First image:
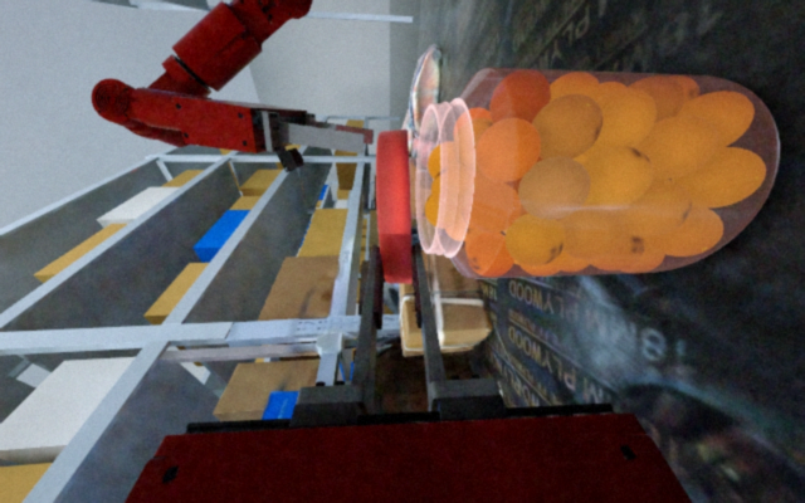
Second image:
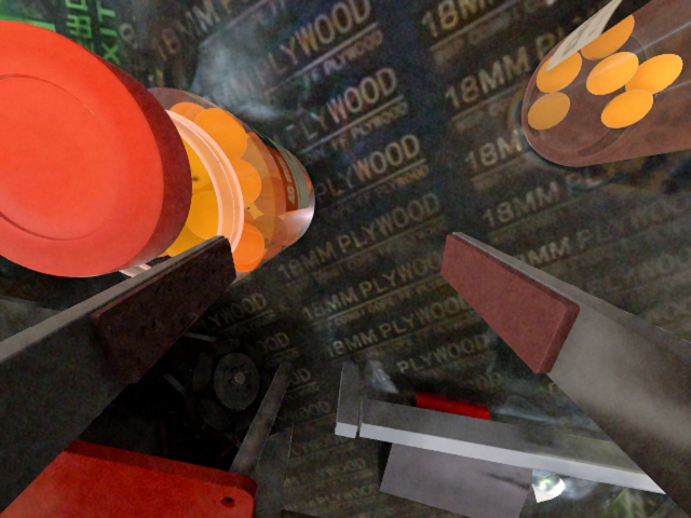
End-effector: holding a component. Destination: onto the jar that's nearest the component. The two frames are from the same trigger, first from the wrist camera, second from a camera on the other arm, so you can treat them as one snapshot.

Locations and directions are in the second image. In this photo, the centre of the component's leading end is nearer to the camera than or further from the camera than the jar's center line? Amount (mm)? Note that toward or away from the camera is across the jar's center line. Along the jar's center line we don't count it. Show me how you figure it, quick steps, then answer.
The second image: leading end at (87, 170), jar at (138, 202)
The first image: leading end at (409, 210), jar at (425, 184)
Let g be the gap along the axis, d the offset away from the second image's camera, and s the offset downward in the second image
s ≈ -18.7 mm
In the second image it looks 19.3 mm out along the axis: 0.73 g + 0.69 d + 0.04 s = 19.3
In the first image it looks 13.4 mm out along the axis: 0.99 g - 0.17 d - 0.05 s = 13.4
Solving: g = 14.9 mm, d = 13.3 mm
So: further, 13.3 mm
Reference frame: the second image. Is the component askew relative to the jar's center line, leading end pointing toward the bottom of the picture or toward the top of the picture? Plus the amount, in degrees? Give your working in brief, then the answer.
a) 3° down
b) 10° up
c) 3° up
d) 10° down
Leading end at (87, 170)
20 mm back along its center line: (43, 164)
If it were straight, that would be at (41, 166)
The difference has a component of 2.5 px toward the top of the picture
At about 2.16 px/mm, that's 2.5 / 2.16 = 1.2 mm
Its back end leans asin(1.2 / 20) = 3° that way, so its leading end points toward the bottom of the picture
So: a
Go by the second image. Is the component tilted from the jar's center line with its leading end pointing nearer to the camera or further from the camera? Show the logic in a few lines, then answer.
Leading end at (87, 170)
20 mm back along its center line: (43, 164)
If it were straight, that would be at (41, 166)
The difference has a component of 2.7 px nearer to the camera
At about 1.75 px/mm, that's 2.7 / 1.75 = 1.5 mm
Its back end leans asin(1.5 / 20) = 4° that way, so its leading end points further from the camera
So: further
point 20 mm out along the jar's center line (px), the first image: (402, 184)
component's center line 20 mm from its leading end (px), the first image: (386, 211)
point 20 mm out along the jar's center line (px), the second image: (107, 203)
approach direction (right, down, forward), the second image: [0.07, -0.27, 0.96]
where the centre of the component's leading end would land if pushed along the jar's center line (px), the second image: (114, 173)
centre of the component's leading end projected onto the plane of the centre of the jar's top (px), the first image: (426, 210)
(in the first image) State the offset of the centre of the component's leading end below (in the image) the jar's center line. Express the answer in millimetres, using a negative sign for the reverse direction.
22.1
